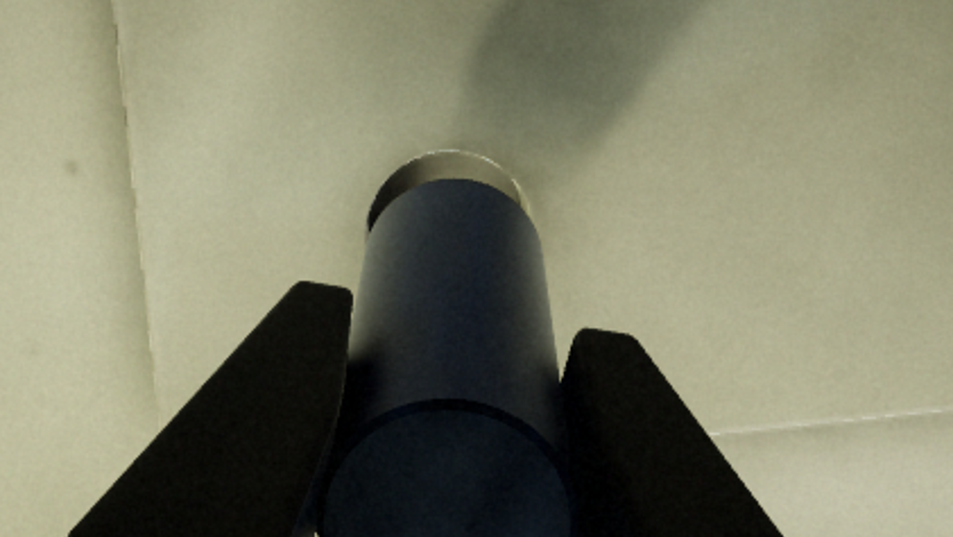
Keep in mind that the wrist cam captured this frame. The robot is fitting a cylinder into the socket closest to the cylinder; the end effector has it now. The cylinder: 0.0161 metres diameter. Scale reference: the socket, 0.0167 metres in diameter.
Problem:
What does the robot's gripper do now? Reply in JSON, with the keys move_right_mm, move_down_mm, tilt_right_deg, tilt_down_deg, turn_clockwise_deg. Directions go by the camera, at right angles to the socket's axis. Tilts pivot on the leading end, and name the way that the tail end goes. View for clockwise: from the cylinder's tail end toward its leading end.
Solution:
{"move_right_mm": 0.3, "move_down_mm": 0.2, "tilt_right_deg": 3, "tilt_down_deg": -9, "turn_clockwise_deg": 0}
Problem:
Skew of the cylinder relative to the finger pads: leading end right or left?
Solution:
Right
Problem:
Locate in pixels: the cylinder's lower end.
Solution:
(453, 262)
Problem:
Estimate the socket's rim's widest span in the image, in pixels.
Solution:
167 px
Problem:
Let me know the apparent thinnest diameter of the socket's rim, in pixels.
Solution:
164 px
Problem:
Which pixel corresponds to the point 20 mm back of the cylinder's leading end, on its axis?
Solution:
(451, 345)
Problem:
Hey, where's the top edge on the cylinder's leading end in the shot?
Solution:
(453, 176)
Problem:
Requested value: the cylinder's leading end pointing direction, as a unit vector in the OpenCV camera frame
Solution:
[0.00, -0.25, 0.97]
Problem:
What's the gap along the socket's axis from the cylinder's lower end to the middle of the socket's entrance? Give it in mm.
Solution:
Unclear when looking along the axis: about 9 to 26 mm. A look from the side would settle it.
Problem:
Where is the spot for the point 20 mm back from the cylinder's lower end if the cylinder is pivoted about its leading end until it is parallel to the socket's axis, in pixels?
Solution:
(464, 306)
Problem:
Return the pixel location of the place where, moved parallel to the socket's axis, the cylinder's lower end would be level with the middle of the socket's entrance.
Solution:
(446, 232)
